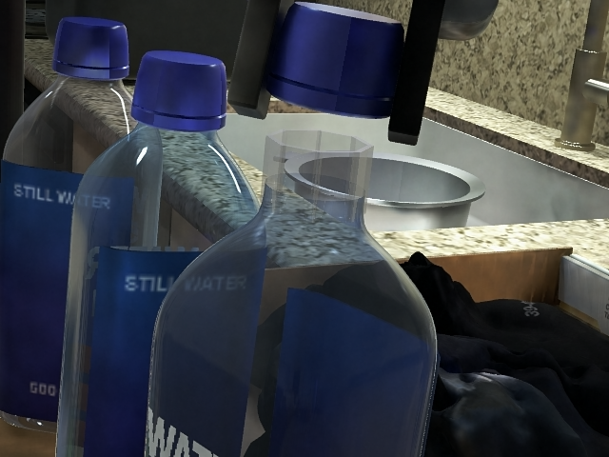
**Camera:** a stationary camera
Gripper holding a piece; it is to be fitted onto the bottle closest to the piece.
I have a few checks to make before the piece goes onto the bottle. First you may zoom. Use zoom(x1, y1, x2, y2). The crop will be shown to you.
zoom(210, 0, 460, 250)
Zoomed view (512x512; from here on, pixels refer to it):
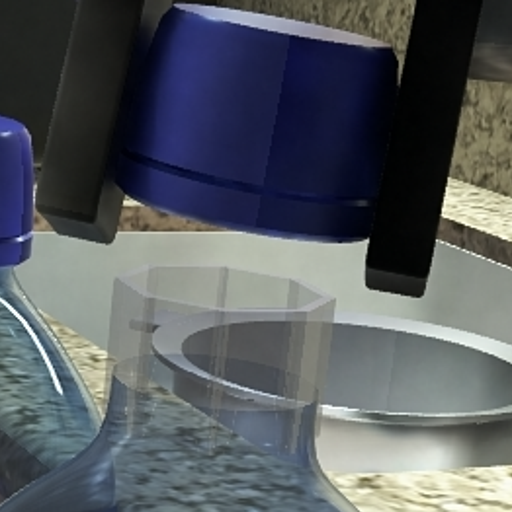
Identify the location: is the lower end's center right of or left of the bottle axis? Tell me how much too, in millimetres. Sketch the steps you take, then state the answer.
Lower end at (246, 211), bottle at (225, 286)
Gap along the axis ≈ 9.6 mm
Pushed straight on, it lands at (237, 292)
Its miss has a component of 13.0 px right
Scale that way ≈ 8.51 px/mm
Offset = 13.0 / 8.51 = 1.5 mm
Final answer: right, 1.5 mm
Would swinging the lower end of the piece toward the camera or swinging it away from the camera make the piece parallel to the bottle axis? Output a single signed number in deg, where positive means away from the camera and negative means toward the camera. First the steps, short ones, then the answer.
If it were straight, the piece would be seen about 80° from end-on
It's seen about 81° from end-on
Its rear end leans 81 - 80 = 1° away from the camera, so its lower end points toward the camera
Final answer: 1
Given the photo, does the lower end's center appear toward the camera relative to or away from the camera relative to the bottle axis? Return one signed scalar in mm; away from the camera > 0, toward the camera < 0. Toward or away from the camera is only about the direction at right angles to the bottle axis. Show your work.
Lower end at (246, 211), bottle at (225, 286)
Gap along the axis ≈ 9.6 mm
Pushed straight on, it lands at (237, 292)
Its miss has a component of 4.5 px toward the camera
Scale that way ≈ 1.78 px/mm
Offset = 4.5 / 1.78 = 2.5 mm
Final answer: -2.5
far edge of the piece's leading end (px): (247, 191)
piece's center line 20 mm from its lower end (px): (279, 38)
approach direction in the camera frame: [-0.10, 0.95, 0.30]
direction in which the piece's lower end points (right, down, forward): [-0.18, 0.94, 0.28]
